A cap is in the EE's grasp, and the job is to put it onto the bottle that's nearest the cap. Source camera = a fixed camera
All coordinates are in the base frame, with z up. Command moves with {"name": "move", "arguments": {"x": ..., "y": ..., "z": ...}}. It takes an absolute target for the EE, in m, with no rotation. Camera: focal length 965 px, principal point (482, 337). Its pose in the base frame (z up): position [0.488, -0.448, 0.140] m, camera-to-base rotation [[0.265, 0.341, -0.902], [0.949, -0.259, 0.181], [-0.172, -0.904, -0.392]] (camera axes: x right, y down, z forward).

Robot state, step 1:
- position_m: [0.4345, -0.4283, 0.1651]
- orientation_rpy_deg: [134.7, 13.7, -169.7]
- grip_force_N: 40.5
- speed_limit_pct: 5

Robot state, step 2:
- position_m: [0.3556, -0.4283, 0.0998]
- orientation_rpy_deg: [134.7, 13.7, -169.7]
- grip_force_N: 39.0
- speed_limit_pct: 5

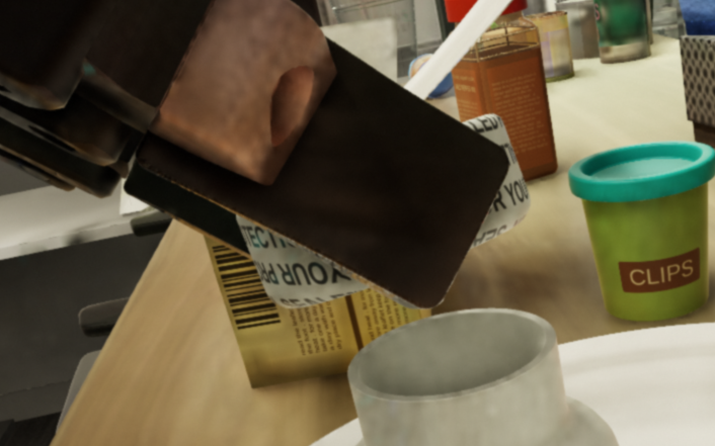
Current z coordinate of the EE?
0.0998 m
